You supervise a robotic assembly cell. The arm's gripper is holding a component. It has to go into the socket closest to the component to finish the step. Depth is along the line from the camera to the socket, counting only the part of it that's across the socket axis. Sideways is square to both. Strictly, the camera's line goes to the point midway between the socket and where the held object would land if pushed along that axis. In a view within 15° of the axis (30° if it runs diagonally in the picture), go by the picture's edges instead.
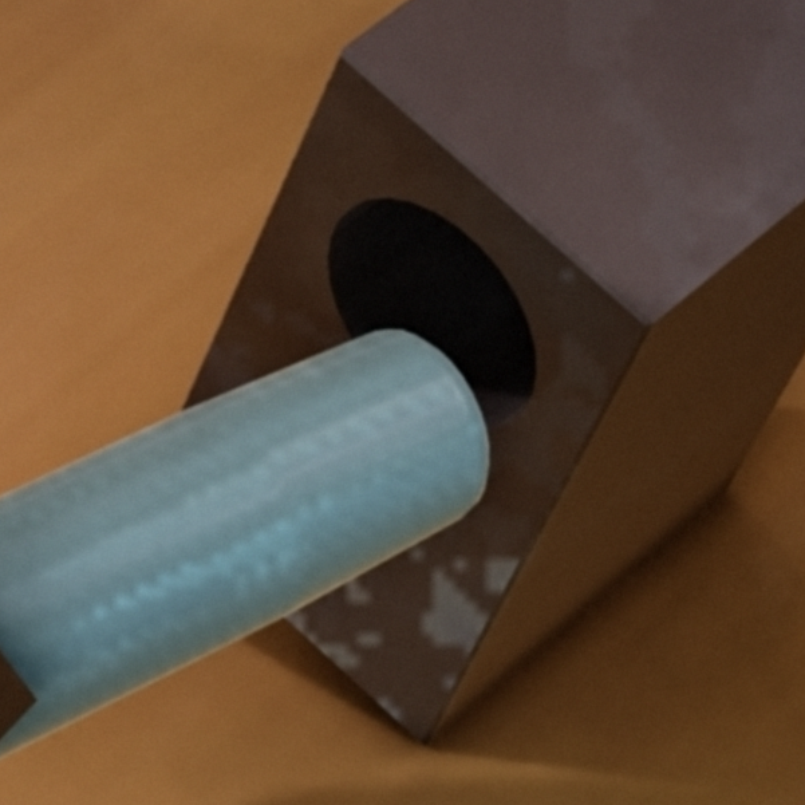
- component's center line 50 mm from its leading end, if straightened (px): (95, 690)
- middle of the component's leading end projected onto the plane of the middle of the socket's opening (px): (541, 331)
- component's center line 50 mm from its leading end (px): (18, 617)
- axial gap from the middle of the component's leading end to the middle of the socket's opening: 16.1 mm

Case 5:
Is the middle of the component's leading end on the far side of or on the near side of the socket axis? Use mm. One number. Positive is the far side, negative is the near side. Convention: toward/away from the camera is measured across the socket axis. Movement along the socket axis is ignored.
-12.3

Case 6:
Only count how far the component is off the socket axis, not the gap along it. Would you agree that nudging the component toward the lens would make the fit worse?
Yes
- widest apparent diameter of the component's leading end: 193 px
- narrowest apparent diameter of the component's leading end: 99 px
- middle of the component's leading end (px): (437, 414)

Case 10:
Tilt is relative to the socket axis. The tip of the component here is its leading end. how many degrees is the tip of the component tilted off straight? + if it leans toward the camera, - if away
+5°

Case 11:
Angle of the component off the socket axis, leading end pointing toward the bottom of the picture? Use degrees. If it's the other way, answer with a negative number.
11
